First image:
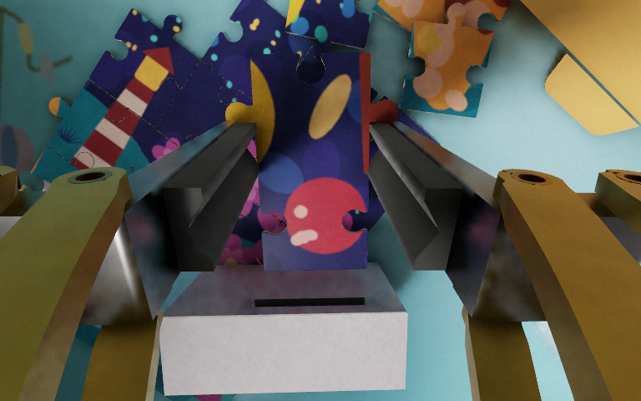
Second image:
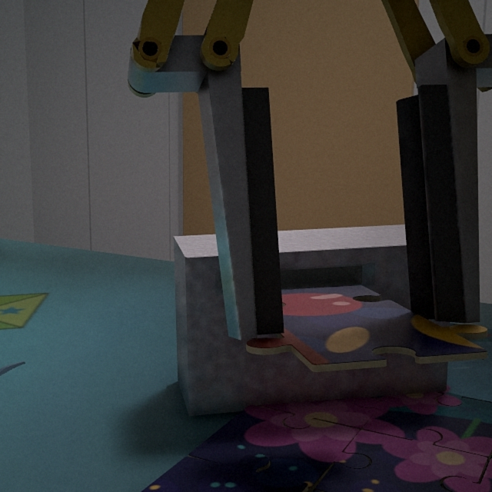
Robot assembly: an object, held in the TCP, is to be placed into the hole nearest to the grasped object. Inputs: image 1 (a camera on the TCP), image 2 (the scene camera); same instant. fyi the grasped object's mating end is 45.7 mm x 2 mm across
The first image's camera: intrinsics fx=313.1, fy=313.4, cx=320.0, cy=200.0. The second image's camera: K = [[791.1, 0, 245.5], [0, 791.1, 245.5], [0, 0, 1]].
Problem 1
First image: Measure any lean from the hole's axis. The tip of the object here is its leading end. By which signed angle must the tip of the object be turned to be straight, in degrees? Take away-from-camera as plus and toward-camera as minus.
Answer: -5°
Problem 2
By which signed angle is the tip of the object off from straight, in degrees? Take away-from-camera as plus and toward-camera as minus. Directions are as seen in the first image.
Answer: +5°
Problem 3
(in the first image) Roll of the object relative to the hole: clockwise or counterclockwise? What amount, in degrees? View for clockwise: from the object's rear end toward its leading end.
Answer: clockwise, 1°
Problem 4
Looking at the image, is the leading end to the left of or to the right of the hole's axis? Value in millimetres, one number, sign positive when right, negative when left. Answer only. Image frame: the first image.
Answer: 2.8
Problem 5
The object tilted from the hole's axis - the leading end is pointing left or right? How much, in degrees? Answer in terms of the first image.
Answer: right, 1°
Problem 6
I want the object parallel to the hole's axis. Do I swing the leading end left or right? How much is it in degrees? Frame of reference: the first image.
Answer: left, 1°
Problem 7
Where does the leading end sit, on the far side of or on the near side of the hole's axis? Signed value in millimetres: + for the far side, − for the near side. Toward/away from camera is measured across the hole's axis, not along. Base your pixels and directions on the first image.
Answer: 0.2
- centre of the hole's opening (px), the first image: [309, 302]
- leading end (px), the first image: [315, 269]
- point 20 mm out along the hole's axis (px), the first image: [309, 259]
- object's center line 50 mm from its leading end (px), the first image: [313, 156]
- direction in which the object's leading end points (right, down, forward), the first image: [0.02, 0.97, 0.23]
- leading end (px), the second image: [300, 291]
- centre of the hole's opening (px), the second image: [296, 278]
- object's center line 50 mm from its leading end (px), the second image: [348, 324]
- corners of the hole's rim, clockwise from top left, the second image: [229, 273], [362, 265], [361, 284], [229, 292]
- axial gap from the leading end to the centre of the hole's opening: 15.3 mm
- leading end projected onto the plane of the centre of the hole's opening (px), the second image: [289, 280]
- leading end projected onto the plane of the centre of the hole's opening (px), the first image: [316, 301]
